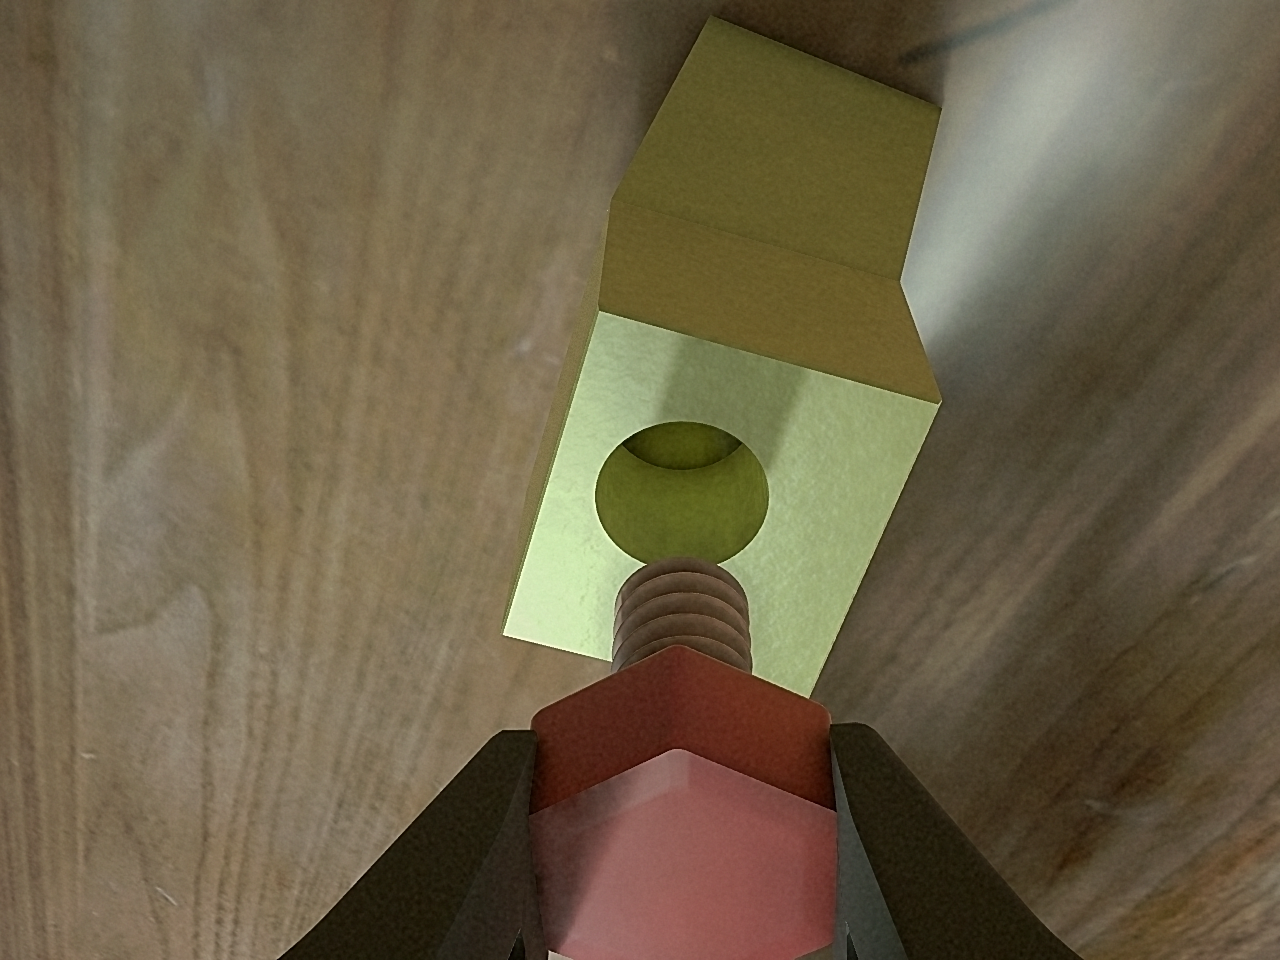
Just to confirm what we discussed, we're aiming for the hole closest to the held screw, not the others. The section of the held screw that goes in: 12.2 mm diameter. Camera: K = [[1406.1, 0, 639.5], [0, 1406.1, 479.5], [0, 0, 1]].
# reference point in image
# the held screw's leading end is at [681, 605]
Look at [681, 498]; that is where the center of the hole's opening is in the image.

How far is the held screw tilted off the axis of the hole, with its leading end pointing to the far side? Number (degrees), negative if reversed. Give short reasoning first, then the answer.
Leading end at [681, 605]
30 mm back along its center line: [682, 849]
If it were straight, that would be at [682, 843]
The difference has a component of 6.9 px to the far side
At about 10.07 px/mm, that's 6.9 / 10.07 = 0.7 mm
Its tail end leans asin(0.7 / 30) = 1° that way, so its leading end points to the near side
Answer: -1
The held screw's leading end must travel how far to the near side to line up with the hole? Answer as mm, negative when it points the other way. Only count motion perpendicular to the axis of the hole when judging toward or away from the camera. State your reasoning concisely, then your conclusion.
Leading end at [681, 605], hole at [681, 498]
Gap along the axis ≈ 9.8 mm
Pushed straight in, it lands at [681, 547]
Its miss has a component of 48.9 px to the far side
Scale that way ≈ 8.82 px/mm
Offset = 48.9 / 8.82 = 5.5 mm
Answer: 5.5
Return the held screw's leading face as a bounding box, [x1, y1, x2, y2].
[614, 550, 747, 657]
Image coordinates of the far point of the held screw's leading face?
[681, 658]
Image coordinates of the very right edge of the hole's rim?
[769, 498]
